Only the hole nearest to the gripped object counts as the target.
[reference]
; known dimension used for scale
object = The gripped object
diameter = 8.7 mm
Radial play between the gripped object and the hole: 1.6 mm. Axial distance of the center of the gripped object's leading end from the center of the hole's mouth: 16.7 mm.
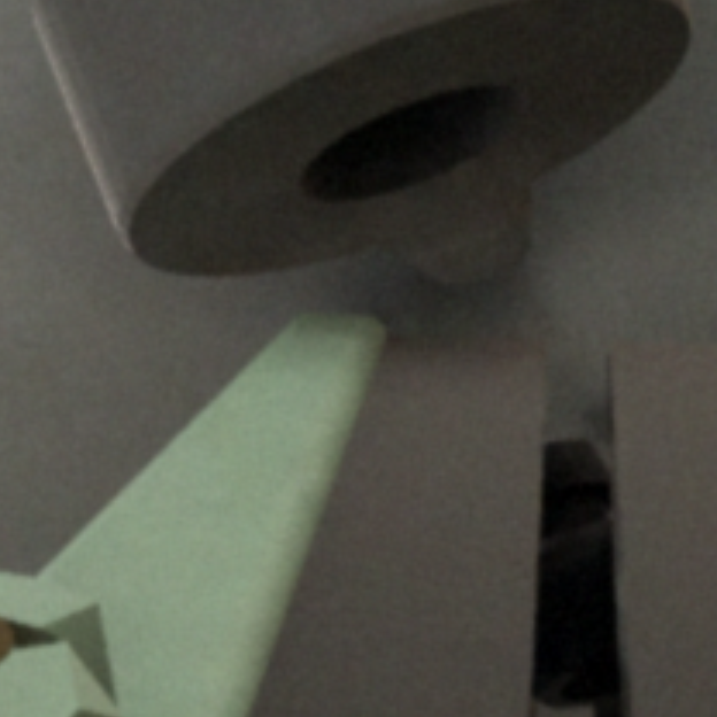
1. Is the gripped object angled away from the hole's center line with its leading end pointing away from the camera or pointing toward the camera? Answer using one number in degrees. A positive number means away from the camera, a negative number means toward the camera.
13
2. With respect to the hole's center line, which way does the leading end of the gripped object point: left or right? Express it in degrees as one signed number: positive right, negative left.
3
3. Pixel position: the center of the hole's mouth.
(414, 145)
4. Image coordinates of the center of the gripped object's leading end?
(543, 456)
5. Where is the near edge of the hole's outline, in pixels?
(398, 107)
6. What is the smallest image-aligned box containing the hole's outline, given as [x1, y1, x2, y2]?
[298, 84, 529, 202]
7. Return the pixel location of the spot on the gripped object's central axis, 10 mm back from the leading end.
(608, 647)
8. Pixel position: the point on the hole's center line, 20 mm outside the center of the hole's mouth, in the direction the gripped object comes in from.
(567, 525)
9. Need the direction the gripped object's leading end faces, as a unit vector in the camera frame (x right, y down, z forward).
[-0.31, -0.91, 0.28]
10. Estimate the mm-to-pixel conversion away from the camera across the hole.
6.5
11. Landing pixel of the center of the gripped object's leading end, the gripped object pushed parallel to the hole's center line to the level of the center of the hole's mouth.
(413, 134)
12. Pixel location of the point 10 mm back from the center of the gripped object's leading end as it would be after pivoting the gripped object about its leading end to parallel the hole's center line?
(622, 651)
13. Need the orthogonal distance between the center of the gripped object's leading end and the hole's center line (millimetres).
1.6 mm
